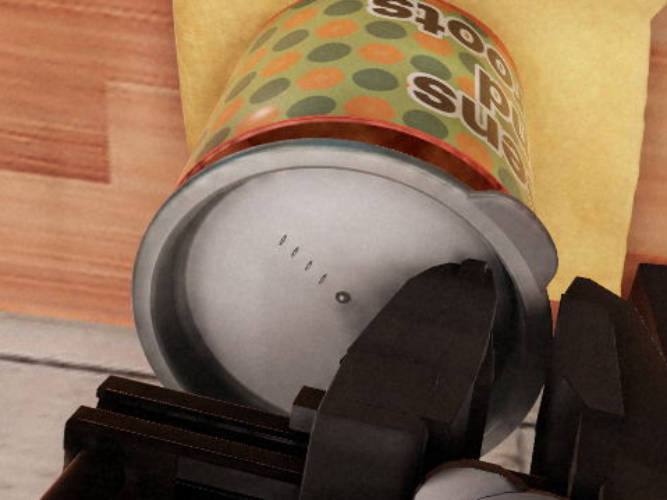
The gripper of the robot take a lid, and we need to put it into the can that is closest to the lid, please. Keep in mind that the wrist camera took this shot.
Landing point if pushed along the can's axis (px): (347, 288)
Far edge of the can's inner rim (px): (323, 408)
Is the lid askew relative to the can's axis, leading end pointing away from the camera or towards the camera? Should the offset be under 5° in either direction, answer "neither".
neither
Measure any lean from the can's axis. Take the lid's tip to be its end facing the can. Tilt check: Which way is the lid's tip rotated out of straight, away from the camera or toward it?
The tip is rotated 3° away from the camera.
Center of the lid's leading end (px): (345, 302)
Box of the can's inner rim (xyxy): [160, 122, 533, 410]
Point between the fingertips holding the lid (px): (517, 340)
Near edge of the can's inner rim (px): (376, 125)
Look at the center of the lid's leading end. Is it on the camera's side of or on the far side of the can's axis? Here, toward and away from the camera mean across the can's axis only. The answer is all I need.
Far side
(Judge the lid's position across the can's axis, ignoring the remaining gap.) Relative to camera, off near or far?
Far
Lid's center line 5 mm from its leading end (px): (339, 323)
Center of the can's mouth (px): (347, 280)
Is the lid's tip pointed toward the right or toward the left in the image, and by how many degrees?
Toward the right, 4°
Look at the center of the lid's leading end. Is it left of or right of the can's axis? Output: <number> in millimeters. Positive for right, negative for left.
+0.3
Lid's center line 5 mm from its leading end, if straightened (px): (340, 325)
